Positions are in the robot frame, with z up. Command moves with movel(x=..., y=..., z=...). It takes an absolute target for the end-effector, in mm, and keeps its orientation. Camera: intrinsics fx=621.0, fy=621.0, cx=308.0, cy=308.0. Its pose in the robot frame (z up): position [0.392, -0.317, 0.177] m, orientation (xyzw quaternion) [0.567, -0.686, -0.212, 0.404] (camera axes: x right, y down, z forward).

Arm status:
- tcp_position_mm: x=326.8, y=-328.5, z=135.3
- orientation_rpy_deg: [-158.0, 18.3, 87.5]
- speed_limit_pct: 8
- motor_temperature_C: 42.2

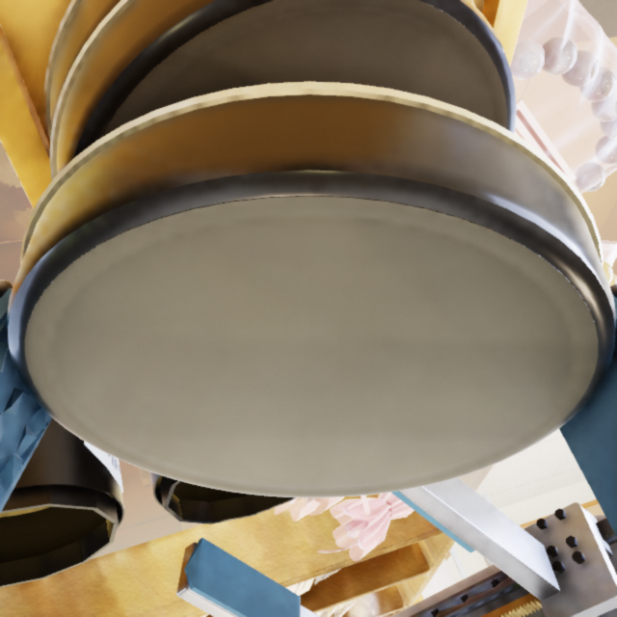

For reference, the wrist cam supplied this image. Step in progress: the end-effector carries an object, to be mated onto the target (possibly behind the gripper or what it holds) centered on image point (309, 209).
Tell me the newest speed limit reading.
8%
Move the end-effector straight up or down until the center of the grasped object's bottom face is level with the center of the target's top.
movel(x=326.8, y=-328.5, z=116.5)
